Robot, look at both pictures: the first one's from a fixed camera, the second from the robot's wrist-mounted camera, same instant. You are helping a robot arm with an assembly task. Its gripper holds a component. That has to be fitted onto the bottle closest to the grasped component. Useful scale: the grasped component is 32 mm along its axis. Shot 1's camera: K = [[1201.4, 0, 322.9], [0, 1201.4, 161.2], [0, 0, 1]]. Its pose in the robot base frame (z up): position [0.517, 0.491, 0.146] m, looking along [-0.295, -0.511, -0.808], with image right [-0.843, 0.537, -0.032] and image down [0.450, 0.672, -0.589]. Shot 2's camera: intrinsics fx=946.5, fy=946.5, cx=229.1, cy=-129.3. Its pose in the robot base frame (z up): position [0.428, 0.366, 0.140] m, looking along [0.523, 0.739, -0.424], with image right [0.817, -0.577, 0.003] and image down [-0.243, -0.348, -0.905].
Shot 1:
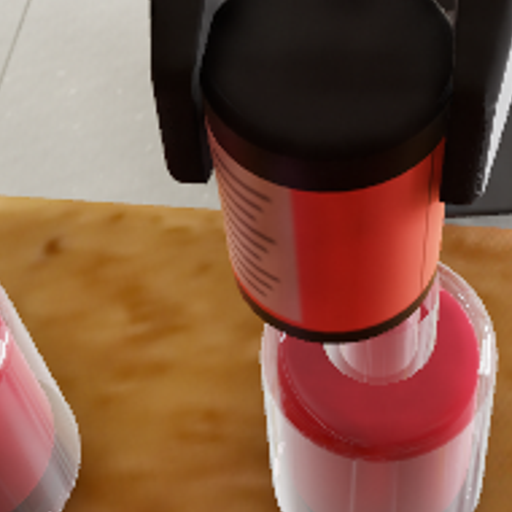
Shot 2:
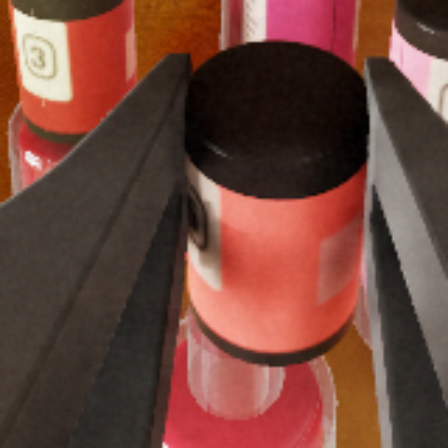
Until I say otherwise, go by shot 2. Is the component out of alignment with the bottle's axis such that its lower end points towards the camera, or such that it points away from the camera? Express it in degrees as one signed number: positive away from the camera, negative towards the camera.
0.6

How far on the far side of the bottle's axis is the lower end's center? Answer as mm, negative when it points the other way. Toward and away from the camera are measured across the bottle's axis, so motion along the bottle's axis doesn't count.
-0.3

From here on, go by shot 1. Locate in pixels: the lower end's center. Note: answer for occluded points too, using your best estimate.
(334, 252)

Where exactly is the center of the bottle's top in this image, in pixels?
(379, 282)

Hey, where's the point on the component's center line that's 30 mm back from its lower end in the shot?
(328, 61)

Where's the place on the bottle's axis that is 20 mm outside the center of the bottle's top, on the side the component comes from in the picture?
(380, 174)

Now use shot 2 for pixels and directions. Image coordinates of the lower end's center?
(272, 290)

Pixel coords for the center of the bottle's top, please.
(236, 315)

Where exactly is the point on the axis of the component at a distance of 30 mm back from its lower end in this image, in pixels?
(276, 105)

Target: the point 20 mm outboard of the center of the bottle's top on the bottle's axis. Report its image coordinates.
(237, 200)

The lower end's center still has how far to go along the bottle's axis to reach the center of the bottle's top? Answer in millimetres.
5.1 mm

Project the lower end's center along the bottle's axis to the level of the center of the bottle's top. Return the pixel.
(271, 318)

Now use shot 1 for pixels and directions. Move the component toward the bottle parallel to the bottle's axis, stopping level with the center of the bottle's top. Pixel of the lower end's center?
(335, 277)
